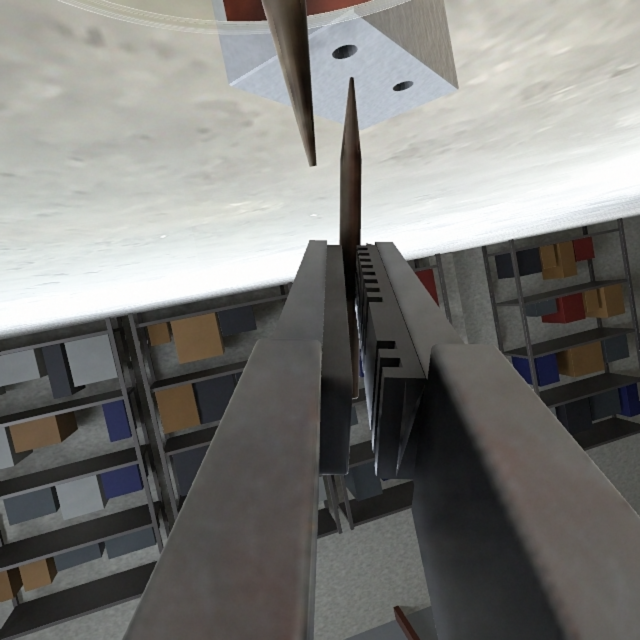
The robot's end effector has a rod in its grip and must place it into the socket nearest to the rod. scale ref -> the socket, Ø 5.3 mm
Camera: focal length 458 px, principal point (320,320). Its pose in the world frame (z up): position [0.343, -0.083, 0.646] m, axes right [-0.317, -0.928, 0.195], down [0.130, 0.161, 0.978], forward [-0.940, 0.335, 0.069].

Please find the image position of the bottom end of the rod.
(351,77)
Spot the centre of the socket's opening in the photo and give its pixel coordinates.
(344,52)
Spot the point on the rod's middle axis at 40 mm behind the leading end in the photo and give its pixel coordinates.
(349,277)
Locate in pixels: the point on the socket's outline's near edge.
(343,45)
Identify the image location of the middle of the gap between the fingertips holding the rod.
(350,271)
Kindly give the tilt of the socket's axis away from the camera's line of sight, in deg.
65 degrees
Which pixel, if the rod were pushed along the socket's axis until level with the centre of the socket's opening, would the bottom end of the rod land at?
(345,43)
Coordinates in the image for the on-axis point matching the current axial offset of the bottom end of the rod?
(351,85)
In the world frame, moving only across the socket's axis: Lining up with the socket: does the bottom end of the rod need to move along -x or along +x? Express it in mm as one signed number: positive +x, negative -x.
-3.2
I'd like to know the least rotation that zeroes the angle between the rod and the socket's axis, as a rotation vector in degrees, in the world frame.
[11, -4, 0]
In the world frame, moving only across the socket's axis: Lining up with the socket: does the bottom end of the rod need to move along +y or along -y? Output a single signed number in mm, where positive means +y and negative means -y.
1.0
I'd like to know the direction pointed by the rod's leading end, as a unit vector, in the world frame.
[-0.06, -0.19, -0.98]
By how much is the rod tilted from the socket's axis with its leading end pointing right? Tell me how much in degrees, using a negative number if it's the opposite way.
11
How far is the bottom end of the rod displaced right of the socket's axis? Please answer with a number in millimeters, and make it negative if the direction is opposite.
0.4
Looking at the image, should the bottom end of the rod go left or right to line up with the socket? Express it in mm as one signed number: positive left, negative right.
0.4
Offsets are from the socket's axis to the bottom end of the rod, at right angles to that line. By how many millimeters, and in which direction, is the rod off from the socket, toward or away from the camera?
3.4 mm toward the camera
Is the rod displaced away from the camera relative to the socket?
No
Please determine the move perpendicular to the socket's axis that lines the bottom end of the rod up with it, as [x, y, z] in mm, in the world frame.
[-3.2, 1.0, 0.0]
